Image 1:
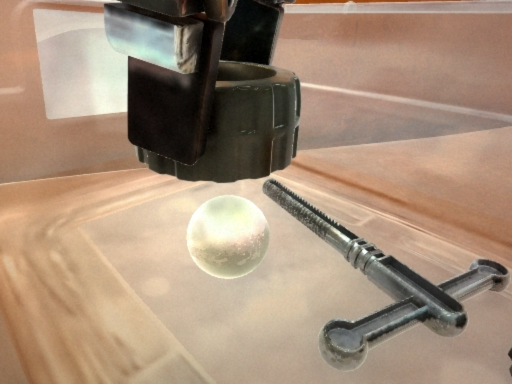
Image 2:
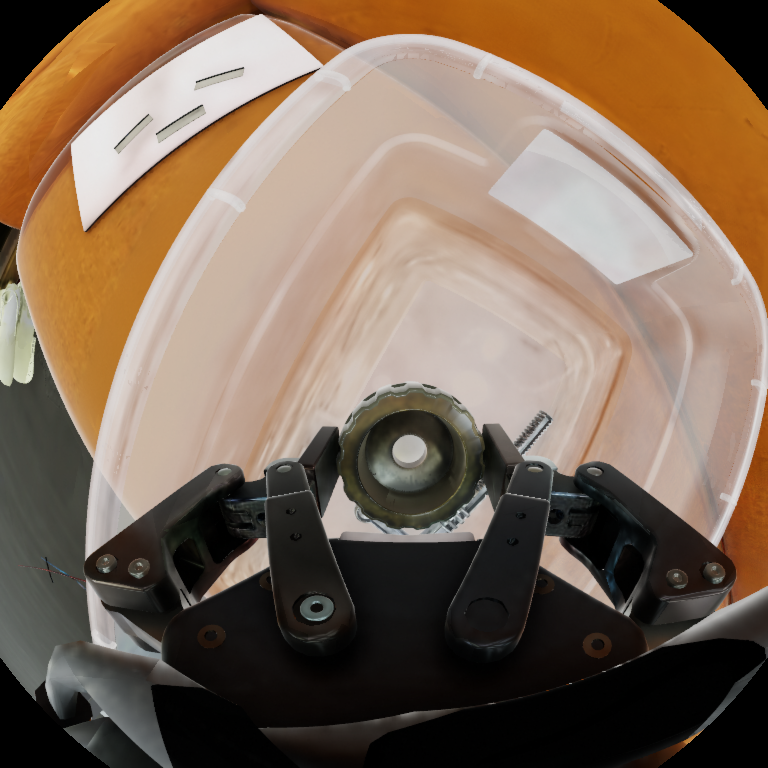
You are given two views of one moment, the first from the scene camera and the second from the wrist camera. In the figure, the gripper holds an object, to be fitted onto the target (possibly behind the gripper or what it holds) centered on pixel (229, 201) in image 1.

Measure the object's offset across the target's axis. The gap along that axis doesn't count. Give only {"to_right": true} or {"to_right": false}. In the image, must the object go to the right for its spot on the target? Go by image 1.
{"to_right": true}
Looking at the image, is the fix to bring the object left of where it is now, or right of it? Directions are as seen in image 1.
The fix is to bring it right.
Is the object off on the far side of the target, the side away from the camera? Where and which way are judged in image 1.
Yes
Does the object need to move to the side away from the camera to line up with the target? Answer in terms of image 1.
No
